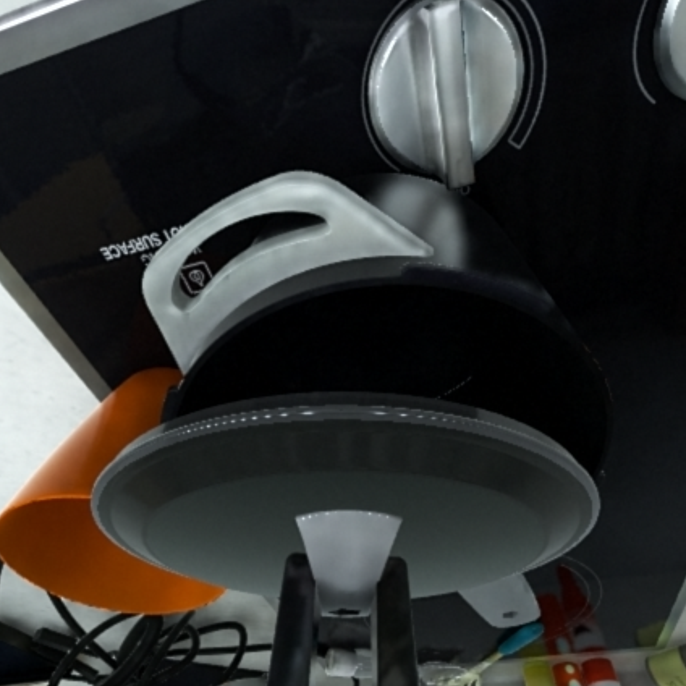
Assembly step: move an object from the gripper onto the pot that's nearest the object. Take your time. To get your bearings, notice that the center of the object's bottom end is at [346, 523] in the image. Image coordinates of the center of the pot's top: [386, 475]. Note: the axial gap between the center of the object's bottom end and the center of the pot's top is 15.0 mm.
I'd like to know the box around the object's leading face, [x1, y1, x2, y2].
[105, 393, 585, 581]
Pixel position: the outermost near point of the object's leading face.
[329, 391]
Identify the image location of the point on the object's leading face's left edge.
[128, 526]
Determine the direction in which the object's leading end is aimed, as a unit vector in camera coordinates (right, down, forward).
[0.00, -0.85, 0.53]
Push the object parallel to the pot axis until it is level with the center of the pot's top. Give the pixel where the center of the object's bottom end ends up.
[347, 477]
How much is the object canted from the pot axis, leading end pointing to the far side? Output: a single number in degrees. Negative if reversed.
-13
